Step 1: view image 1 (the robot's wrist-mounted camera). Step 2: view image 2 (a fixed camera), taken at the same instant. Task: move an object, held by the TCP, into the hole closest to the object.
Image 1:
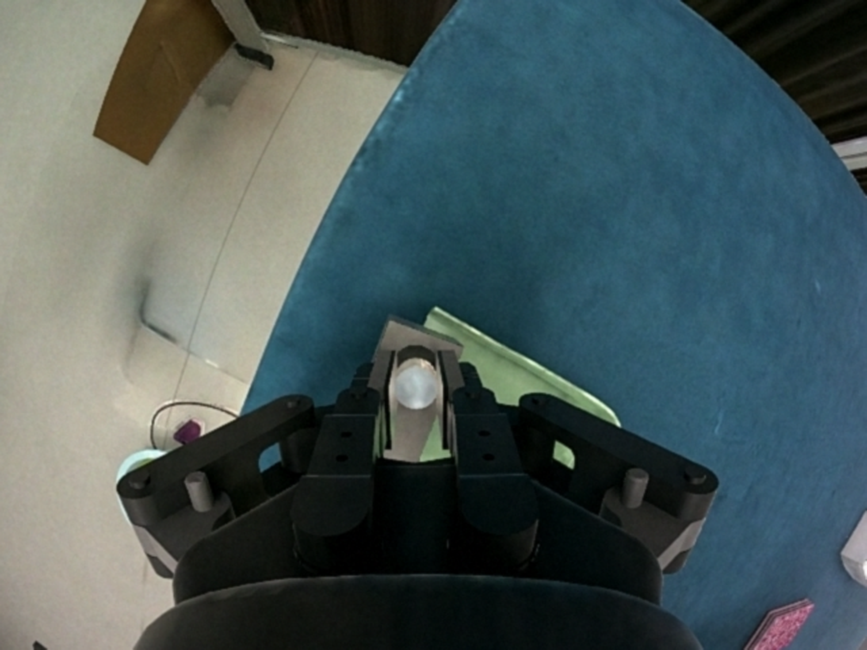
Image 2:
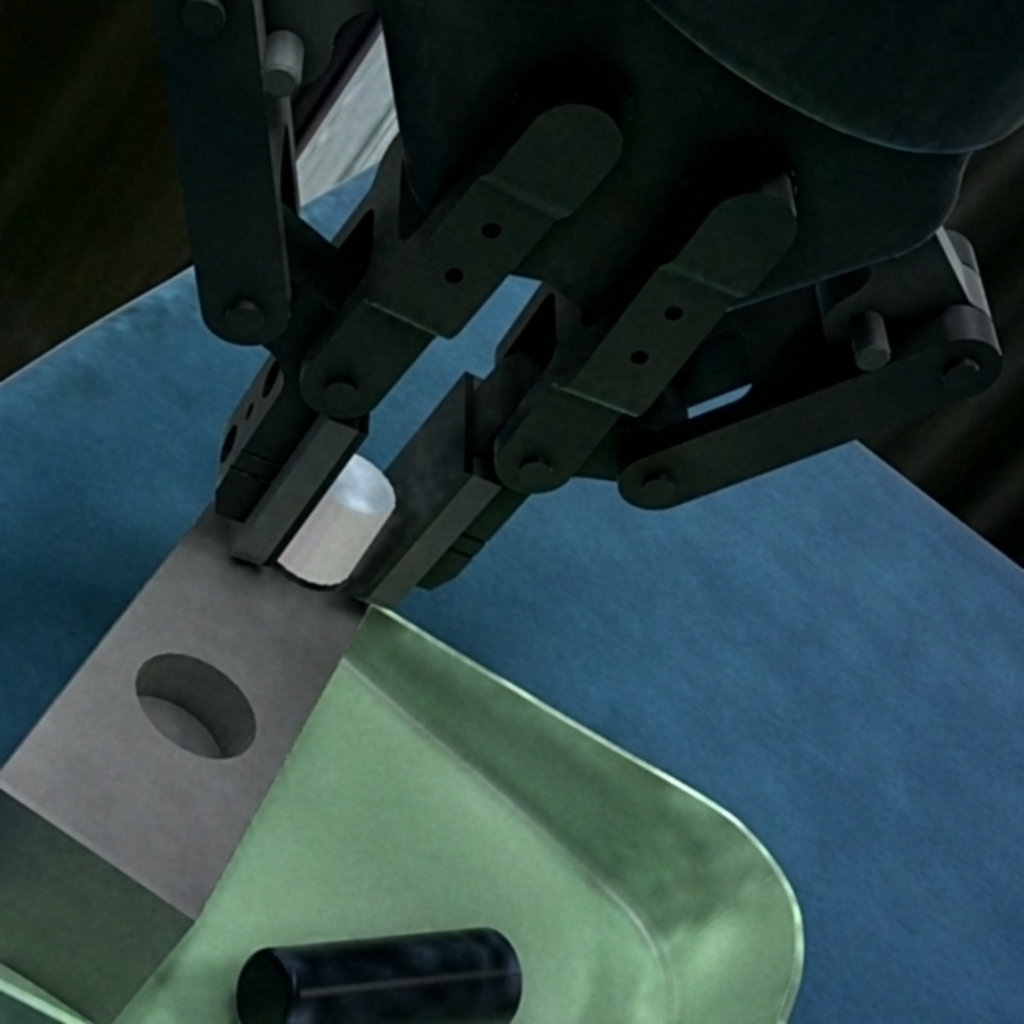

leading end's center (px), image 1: (415, 377)
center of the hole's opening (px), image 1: (415, 369)
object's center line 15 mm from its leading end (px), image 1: (415, 387)
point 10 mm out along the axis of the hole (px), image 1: (416, 375)
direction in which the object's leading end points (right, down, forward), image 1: [-0.04, -0.10, 0.99]
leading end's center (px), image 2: (307, 550)
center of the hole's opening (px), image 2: (300, 548)
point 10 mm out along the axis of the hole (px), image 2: (331, 507)
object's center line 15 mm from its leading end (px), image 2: (349, 485)
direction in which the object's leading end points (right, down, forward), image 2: [-0.51, 0.70, 0.50]
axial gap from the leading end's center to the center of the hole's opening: 0.002 m
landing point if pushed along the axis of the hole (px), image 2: (300, 559)
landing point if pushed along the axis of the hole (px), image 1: (415, 376)

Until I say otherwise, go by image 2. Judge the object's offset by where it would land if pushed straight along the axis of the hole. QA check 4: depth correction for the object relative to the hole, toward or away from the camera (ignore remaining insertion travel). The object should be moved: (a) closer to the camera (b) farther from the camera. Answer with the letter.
b

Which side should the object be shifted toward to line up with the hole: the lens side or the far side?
the far side

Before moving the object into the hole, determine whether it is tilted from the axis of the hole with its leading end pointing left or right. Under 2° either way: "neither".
right

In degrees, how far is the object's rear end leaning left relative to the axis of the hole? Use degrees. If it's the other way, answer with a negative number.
3
